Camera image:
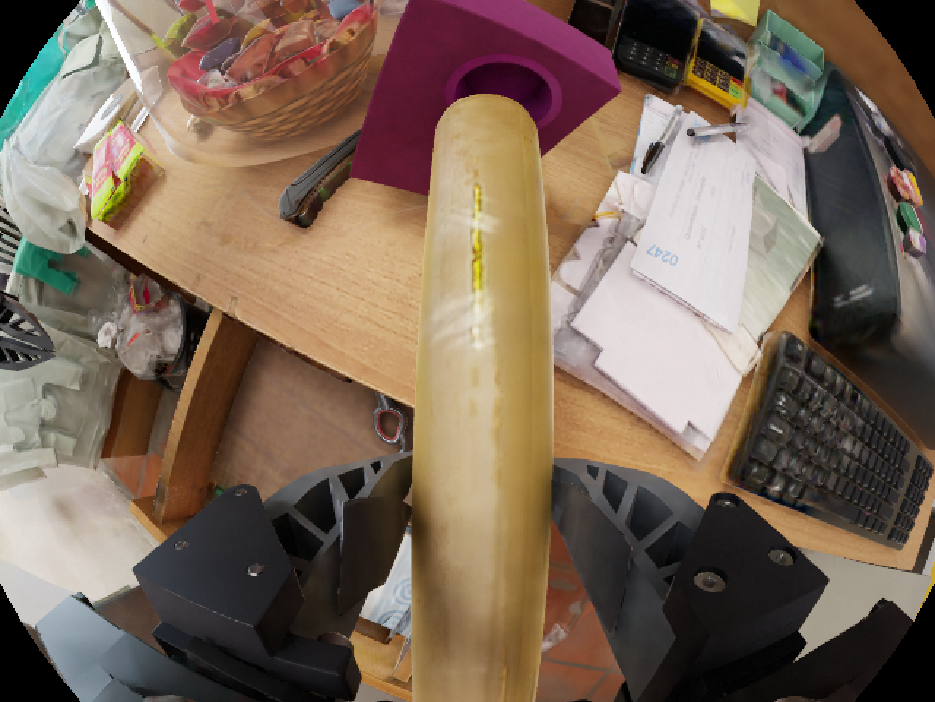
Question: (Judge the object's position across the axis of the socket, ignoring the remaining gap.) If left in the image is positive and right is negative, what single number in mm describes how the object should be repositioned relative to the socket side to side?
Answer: -6.8 mm
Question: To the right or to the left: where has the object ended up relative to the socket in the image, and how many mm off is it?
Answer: To the left, 6.8 mm
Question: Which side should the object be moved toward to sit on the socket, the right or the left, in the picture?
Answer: right
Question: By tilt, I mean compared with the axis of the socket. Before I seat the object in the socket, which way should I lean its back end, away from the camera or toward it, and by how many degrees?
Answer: Away from the camera, by 3 degrees.
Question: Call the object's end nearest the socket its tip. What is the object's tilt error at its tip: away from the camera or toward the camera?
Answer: The tip is off by 3° away from the camera.
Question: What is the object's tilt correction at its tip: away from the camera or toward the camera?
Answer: The tip needs 3° toward the camera.
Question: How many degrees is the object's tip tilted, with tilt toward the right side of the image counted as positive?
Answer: -3°
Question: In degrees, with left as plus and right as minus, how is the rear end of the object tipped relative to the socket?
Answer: -3°
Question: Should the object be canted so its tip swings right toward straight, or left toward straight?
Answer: Right
